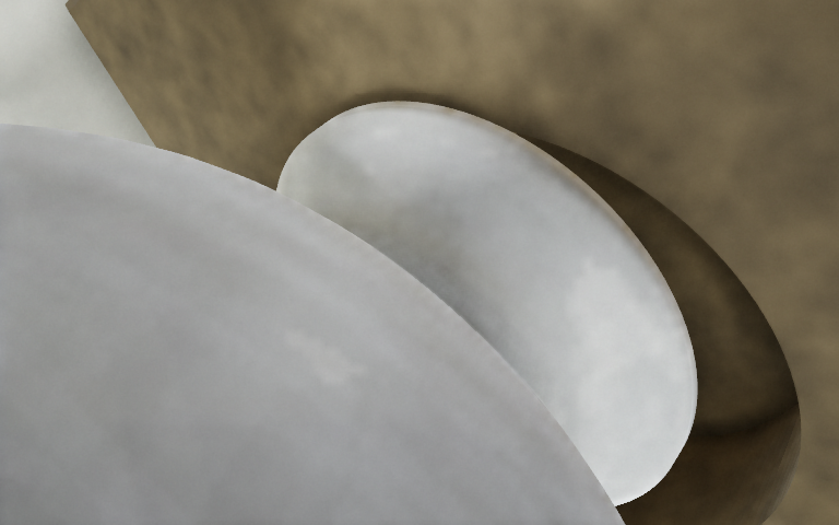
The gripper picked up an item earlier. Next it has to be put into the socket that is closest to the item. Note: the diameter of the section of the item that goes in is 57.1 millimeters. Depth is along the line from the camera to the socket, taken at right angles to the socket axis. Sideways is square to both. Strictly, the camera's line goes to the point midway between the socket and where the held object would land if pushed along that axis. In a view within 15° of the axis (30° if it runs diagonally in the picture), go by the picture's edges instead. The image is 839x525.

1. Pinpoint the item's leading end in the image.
(462, 321)

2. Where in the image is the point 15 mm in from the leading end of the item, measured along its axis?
(368, 426)

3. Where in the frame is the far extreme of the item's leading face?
(397, 412)

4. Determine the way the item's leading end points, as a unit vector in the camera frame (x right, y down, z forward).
[0.57, -0.55, 0.61]

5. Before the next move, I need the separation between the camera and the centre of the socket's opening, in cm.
8.6 cm

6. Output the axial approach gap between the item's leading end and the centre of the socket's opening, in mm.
9.7

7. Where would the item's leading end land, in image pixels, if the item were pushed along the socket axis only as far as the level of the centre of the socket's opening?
(511, 267)

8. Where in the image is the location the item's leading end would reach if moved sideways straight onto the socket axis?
(477, 419)

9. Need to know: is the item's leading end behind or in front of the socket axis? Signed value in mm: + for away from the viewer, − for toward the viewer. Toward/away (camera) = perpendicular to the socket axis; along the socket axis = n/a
-12.0

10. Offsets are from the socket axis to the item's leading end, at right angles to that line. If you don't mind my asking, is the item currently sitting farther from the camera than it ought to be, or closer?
closer

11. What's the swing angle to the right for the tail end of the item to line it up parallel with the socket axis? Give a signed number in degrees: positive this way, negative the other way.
0

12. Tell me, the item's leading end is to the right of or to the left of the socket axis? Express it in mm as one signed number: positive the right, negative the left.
-7.7

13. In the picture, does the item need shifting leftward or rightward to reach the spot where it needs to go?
It needs shifting rightward.
